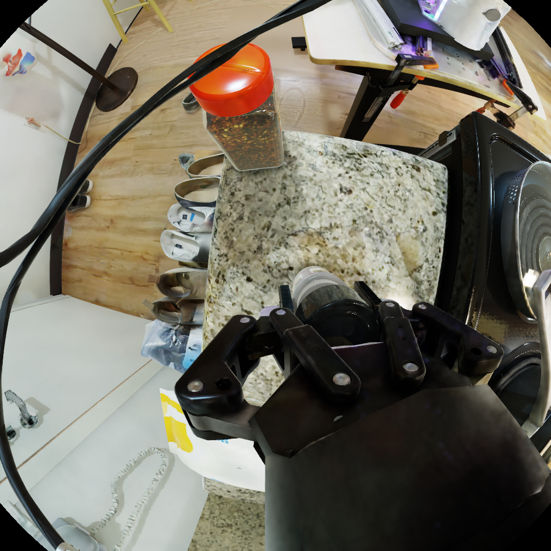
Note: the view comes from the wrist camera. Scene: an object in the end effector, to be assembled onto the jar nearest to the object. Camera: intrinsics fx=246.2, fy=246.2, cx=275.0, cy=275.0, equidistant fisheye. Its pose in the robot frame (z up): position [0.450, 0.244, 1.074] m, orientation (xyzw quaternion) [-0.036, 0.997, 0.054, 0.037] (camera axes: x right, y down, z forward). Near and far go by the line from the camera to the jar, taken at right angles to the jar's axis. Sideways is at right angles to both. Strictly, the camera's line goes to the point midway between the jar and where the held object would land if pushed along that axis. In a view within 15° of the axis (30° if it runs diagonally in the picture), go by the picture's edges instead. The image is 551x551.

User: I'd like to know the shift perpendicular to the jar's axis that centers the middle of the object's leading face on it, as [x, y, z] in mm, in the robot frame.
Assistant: [0.5, 0.3, 0.0]

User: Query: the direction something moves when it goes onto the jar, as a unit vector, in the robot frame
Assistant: [0.00, 0.00, -1.00]

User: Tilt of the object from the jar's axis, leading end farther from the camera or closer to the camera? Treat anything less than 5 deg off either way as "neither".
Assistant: Closer

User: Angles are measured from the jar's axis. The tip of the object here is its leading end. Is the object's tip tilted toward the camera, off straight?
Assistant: Yes.

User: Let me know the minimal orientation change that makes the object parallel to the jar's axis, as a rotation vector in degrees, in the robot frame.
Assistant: [12, 7, 0]

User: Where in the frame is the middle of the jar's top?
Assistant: [325, 310]

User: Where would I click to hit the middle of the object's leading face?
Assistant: [331, 319]

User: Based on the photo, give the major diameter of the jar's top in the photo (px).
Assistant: 57

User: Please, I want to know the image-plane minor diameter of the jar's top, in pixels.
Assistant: 53

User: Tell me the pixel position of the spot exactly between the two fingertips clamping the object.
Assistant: [320, 295]

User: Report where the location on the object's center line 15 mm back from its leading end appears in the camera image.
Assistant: [337, 332]

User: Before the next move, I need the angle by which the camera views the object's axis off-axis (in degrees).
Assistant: 32

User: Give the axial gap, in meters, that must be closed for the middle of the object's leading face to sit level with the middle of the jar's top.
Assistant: Can't tell exactly from this far: about 0.020 to 0.038 m. A closer look would settle it.

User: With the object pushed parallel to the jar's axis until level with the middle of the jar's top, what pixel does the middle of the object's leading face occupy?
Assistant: [326, 310]
